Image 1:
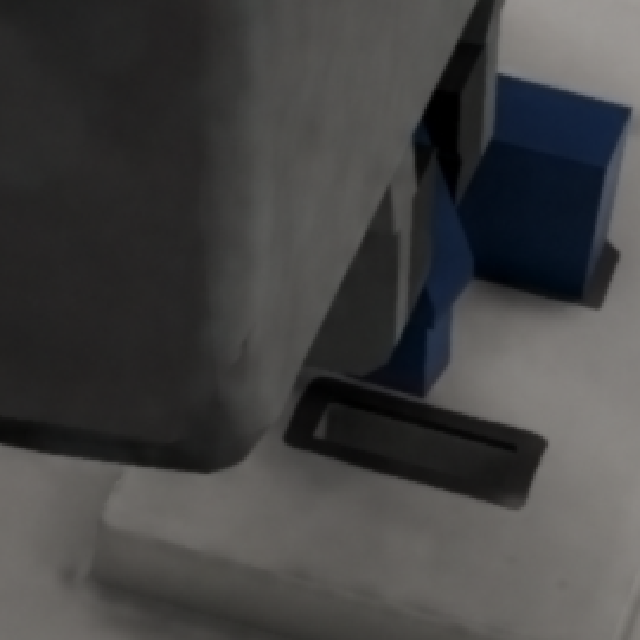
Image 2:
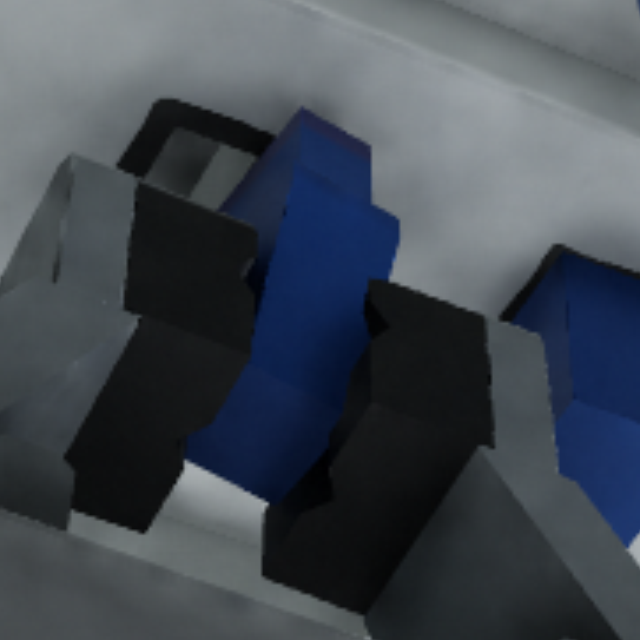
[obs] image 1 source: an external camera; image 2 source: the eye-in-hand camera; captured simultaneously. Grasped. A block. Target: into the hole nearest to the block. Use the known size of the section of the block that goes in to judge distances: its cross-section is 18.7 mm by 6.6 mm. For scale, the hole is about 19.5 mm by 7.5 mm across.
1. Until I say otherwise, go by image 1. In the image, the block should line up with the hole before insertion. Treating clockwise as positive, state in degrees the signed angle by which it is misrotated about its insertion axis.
+8°
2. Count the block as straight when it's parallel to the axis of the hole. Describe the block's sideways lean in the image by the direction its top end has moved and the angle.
Left, 6°
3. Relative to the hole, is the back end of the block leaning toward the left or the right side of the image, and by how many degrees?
Toward the left side, 6 degrees
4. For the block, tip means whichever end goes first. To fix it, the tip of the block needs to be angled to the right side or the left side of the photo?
It needs to be angled to the left side.
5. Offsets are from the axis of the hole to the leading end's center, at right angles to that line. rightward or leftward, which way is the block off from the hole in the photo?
leftward
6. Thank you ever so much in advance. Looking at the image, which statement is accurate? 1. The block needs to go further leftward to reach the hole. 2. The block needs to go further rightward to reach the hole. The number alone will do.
2
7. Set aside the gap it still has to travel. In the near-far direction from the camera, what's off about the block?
It's too far from the camera.
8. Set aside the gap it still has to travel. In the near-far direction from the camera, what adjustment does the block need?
Move it nearer the camera.
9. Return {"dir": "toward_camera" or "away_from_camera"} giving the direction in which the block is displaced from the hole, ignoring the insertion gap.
{"dir": "away_from_camera"}
